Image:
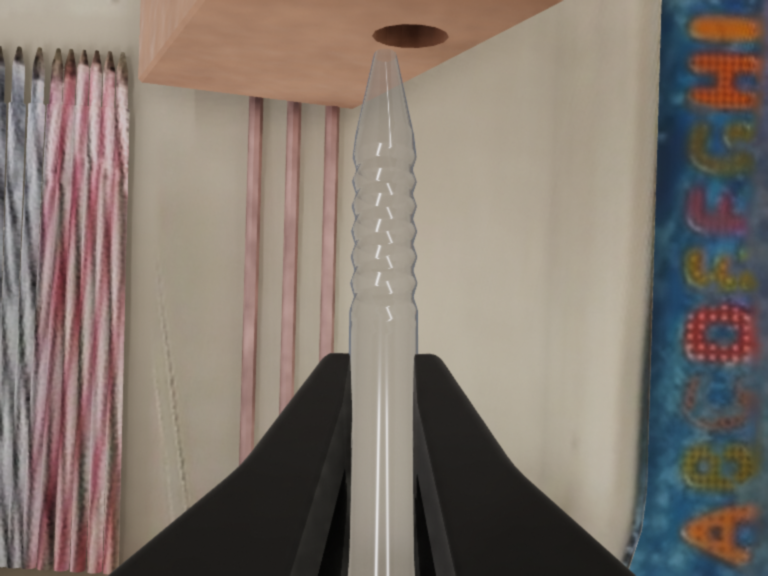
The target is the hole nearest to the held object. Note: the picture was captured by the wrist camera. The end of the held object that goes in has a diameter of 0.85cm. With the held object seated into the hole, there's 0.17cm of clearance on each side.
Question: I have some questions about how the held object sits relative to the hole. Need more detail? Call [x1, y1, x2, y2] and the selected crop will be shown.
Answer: [240, 0, 520, 280]
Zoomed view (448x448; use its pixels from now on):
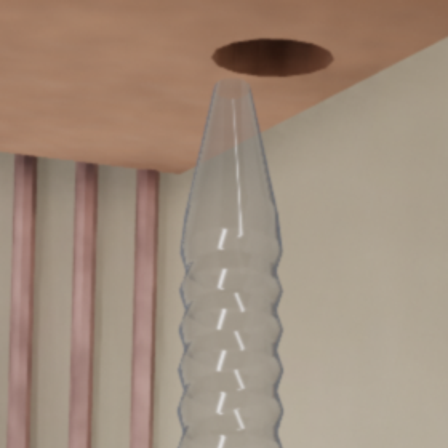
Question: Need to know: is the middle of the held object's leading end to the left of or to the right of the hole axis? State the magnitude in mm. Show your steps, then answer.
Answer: Leading end at [232, 88], hole at [272, 58]
Gap along the axis ≈ 2.5 mm
Pushed straight in, it lands at [232, 63]
Its miss has a component of 39.9 px to the left
Scale that way ≈ 10.3 px/mm
Offset = 39.9 / 10.3 = 3.9 mm
Final answer: left, 3.9 mm
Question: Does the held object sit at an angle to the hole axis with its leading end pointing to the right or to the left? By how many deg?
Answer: left, 1 degree
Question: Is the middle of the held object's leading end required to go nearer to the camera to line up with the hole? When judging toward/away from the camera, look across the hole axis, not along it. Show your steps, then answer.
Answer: Leading end at [232, 88], hole at [272, 58]
Gap along the axis ≈ 2.5 mm
Pushed straight in, it lands at [232, 63]
Its miss has a component of 5.2 px further from the camera
Scale that way ≈ 3.17 px/mm
Offset = 5.2 / 3.17 = 1.6 mm
Final answer: yes
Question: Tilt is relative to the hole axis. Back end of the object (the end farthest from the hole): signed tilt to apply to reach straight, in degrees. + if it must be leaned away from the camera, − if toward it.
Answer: 18°
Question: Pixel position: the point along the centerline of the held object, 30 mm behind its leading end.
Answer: [230, 370]
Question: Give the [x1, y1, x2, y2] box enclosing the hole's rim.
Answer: [212, 38, 333, 76]
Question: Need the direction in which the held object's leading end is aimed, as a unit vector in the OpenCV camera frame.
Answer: [0.00, -0.94, 0.34]
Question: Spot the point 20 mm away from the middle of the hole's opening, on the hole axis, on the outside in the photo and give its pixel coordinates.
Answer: [268, 264]
